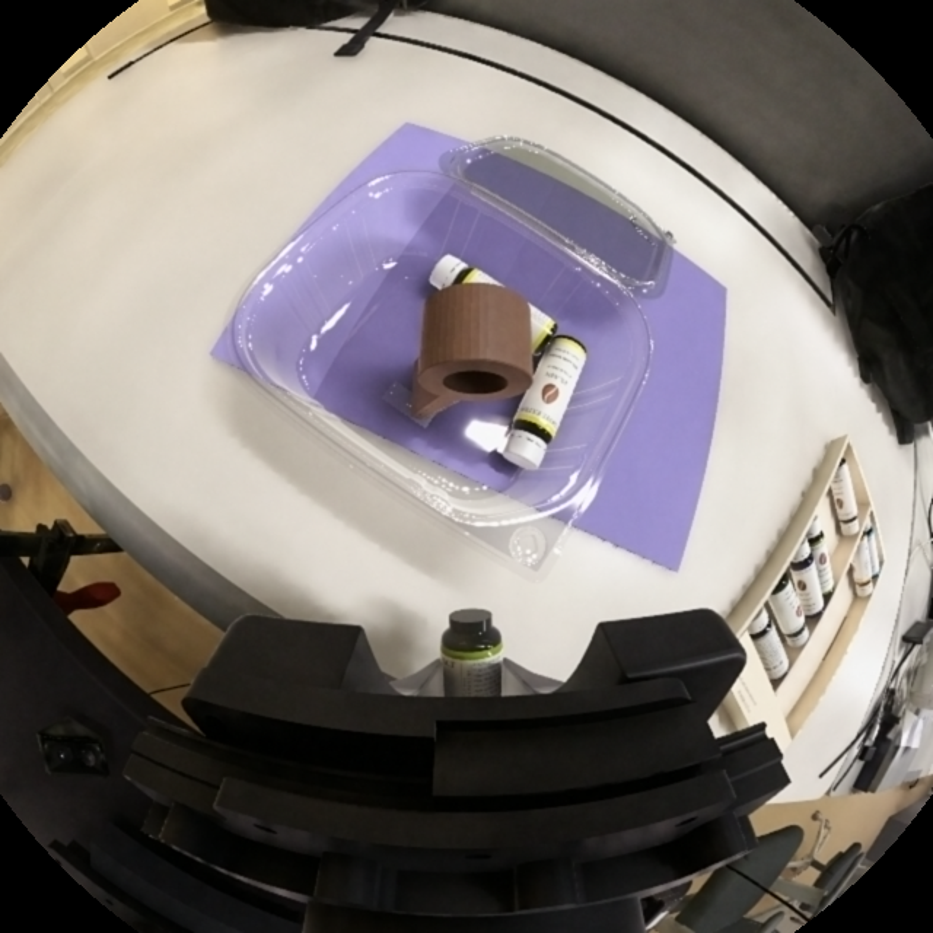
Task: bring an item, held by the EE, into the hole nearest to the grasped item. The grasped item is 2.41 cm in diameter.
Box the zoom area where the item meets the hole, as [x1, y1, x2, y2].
[220, 180, 760, 720]
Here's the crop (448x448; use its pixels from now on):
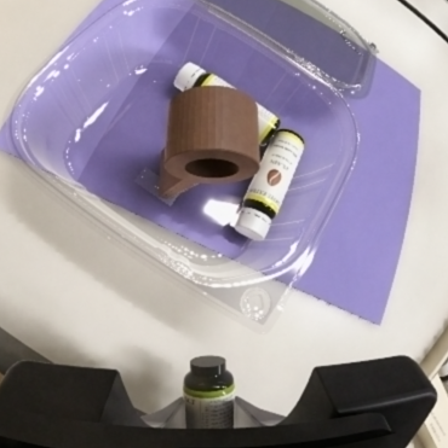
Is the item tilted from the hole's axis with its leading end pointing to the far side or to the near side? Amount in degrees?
Near side, 6°
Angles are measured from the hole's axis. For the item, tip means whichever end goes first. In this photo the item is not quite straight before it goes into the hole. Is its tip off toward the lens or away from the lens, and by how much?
Toward the lens, 6°
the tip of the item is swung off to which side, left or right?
left
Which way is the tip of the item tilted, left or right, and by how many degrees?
Left, 3 degrees
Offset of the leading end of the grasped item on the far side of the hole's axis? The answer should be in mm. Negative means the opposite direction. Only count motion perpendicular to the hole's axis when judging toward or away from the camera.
-0.3
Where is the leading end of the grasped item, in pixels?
[207, 360]
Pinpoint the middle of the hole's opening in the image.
[212, 169]
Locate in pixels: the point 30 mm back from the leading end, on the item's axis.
[209, 417]
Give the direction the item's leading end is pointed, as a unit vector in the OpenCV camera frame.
[-0.03, -1.00, 0.05]
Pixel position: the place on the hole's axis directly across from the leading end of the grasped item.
[207, 360]
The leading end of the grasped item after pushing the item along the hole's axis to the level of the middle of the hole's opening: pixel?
[212, 168]
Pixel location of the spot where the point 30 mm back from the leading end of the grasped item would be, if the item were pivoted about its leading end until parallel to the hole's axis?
[206, 420]
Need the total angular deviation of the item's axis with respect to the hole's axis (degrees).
7°
